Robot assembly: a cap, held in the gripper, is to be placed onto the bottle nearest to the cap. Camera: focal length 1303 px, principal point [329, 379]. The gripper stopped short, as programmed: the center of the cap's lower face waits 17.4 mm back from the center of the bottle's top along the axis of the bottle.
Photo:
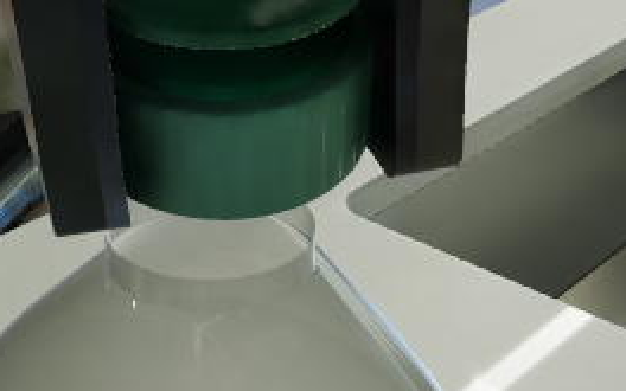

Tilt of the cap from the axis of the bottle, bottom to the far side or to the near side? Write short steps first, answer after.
If it were straight, the cap would be seen about 65° from end-on
It's seen about 52° from end-on
Its upper end leans 65 - 52 = 13° to the near side, so its bottom points to the far side
Answer: far side
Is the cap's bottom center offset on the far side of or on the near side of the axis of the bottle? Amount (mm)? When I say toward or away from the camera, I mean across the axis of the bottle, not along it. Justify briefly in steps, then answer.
Bottom at [224, 123], bottle at [211, 257]
Gap along the axis ≈ 17.4 mm
Pushed straight on, it lands at [226, 268]
Its miss has a component of 11.7 px to the near side
Scale that way ≈ 4.64 px/mm
Offset = 11.7 / 4.64 = 2.5 mm
Answer: 2.5 mm to the near side
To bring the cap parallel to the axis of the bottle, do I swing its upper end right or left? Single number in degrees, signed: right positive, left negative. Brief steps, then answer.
Bottom at [224, 123]
10 mm back along its center line: [222, 41]
If it were straight, that would be at [223, 29]
The difference has a component of 1.5 px left
At about 10.27 px/mm, that's 1.5 / 10.27 = 0.1 mm
Its upper end leans asin(0.1 / 10) = 1° that way, so its bottom points right
Answer: 1
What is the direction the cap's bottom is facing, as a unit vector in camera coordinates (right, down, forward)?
[-0.04, 0.65, 0.76]
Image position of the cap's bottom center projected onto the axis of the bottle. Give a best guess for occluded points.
[208, 113]
